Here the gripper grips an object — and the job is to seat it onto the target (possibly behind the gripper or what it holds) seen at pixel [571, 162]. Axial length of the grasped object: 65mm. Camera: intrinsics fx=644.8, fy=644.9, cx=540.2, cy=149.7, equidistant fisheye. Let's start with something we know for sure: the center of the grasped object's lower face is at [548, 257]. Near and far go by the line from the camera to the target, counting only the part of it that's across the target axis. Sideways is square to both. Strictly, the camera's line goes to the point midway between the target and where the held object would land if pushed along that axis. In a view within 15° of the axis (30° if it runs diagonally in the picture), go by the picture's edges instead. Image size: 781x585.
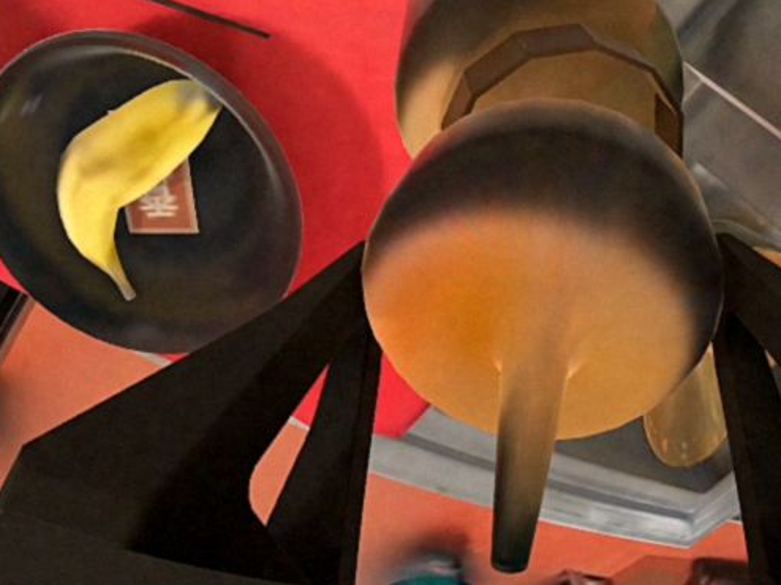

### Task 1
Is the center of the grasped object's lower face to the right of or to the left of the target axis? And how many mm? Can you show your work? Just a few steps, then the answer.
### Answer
Leading end at [548, 257], target at [571, 162]
Gap along the axis ≈ 27.6 mm
Pushed straight on, it lands at [521, 182]
Its miss has a component of 54.0 px to the left
Scale that way ≈ 4.52 px/mm
Offset = 54.0 / 4.52 = 11.9 mm
Final answer: 11.9 mm left
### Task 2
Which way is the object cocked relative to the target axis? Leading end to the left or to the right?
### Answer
right
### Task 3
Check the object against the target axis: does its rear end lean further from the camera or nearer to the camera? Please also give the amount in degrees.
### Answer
13 deg nearer
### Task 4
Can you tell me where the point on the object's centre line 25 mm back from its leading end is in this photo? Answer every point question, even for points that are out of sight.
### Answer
[549, 336]
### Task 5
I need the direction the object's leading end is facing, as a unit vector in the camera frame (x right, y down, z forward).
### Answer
[0.01, -0.33, 0.94]
